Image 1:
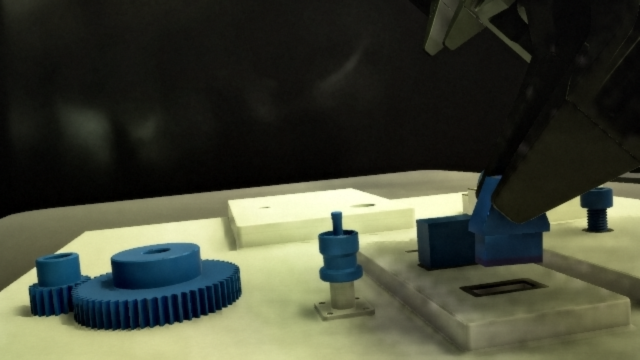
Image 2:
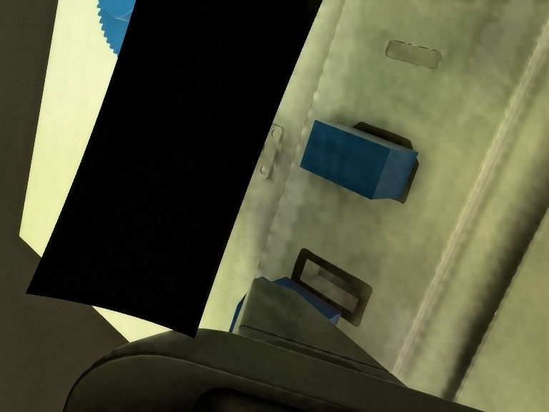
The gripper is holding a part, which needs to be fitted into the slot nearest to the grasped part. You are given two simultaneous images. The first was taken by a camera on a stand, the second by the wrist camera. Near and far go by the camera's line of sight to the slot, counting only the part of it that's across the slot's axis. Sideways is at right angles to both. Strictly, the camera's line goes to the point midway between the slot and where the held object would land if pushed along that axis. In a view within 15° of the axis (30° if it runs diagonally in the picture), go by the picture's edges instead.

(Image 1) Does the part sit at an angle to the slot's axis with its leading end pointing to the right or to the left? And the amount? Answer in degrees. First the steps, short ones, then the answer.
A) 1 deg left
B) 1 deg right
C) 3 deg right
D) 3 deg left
Leading end at (508, 262)
10 mm back along its center line: (508, 229)
If it were straight, that would be at (506, 229)
The difference has a component of 1.6 px to the right
At about 3.51 px/mm, that's 1.6 / 3.51 = 0.5 mm
Its back end leans asin(0.5 / 10) = 3° that way, so its leading end points to the left
So: D
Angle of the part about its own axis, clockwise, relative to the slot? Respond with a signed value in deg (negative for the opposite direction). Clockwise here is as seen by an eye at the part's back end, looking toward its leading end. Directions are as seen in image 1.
+1
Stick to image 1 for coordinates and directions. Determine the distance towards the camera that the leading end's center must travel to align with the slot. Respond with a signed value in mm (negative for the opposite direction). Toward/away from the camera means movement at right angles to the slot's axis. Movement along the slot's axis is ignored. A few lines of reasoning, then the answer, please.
Image 1: leading end at (508, 262), slot at (502, 287)
Image 2: leading end at (308, 304), slot at (328, 285)
Let g be the gap along the axis, d the offset away from image 1's camera, and s the offset to the right in image 1
s ≈ 2.2 mm
In image 1 it looks 7.4 mm out along the axis: 0.96 g + 0.27 d = 7.4
In image 2 it looks 6.6 mm out along the axis: 0.54 g - 0.81 d - 0.23 s = 6.6
Solving: g = 8.6 mm, d = -3.1 mm
So: -3.1
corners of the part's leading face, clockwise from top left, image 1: (475, 262), (530, 257), (542, 262), (485, 267)
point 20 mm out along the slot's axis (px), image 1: (499, 223)
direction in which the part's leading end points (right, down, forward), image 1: [0.04, 0.99, 0.09]
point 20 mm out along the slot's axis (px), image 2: (286, 299)
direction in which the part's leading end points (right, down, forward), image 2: [0.58, -0.08, 0.81]
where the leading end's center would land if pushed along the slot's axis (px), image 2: (325, 297)
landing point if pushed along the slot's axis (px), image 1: (510, 289)
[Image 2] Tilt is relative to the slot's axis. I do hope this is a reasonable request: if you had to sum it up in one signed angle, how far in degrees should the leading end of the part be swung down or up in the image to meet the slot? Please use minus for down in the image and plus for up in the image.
-3°
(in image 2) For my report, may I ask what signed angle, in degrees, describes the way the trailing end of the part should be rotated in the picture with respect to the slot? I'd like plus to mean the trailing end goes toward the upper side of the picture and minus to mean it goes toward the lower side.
+3°
